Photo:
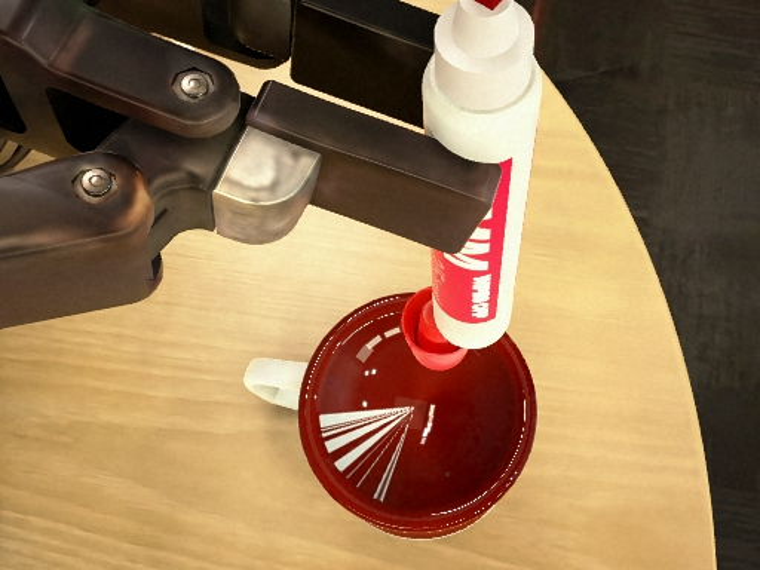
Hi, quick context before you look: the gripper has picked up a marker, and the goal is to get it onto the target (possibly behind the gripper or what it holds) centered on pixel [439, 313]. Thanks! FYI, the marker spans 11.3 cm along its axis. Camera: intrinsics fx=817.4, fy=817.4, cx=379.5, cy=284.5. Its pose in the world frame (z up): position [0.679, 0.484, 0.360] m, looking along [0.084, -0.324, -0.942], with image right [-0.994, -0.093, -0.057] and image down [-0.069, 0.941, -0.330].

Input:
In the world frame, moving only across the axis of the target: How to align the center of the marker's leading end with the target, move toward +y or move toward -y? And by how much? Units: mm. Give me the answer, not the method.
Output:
0.1 mm +y
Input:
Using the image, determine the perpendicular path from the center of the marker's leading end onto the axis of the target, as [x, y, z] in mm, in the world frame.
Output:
[7.7, 0.1, 0.0]
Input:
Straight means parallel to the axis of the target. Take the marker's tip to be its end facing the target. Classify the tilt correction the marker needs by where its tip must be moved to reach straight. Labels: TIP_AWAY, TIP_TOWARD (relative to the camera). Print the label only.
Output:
TIP_AWAY
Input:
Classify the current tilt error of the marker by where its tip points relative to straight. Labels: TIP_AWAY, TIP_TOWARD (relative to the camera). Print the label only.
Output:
TIP_TOWARD
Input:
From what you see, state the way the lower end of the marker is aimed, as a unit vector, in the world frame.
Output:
[-0.04, 0.07, -1.00]
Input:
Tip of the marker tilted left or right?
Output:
Right
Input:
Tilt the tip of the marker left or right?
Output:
Left
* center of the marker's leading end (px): (471, 314)
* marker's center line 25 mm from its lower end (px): (473, 271)
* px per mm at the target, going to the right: 4.1
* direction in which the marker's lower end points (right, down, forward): [0.09, 0.39, 0.92]
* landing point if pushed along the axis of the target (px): (471, 315)
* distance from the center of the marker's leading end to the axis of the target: 7.7 mm
